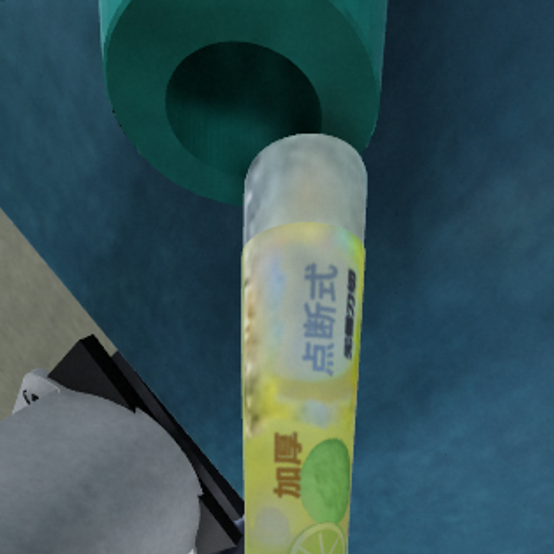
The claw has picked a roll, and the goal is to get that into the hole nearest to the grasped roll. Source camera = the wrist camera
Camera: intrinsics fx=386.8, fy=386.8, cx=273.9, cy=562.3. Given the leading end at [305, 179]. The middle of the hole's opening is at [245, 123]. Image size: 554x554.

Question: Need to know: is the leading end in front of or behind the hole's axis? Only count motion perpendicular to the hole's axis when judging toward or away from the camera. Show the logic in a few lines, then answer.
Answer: Leading end at [305, 179], hole at [245, 123]
Gap along the axis ≈ 1.7 mm
Pushed straight in, it lands at [305, 172]
Its miss has a component of 45.3 px away from the viewer
Scale that way ≈ 2.92 px/mm
Offset = 45.3 / 2.92 = 15.5 mm
So: Behind
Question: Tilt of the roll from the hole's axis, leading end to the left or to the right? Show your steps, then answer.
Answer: Leading end at [305, 179]
50 mm back along its center line: [301, 366]
If it were straight, that would be at [297, 366]
The difference has a component of 4.1 px to the right
At about 3.08 px/mm, that's 4.1 / 3.08 = 1.3 mm
Its back end leans asin(1.3 / 50) = 1° that way, so its leading end points to the left
So: Left
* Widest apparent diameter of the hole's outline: 160 px
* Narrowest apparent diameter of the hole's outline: 132 px
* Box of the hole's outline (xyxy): [165, 41, 322, 178]
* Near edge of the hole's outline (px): [239, 41]
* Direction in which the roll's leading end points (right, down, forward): [0.01, -0.97, -0.25]
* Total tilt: 2 deg
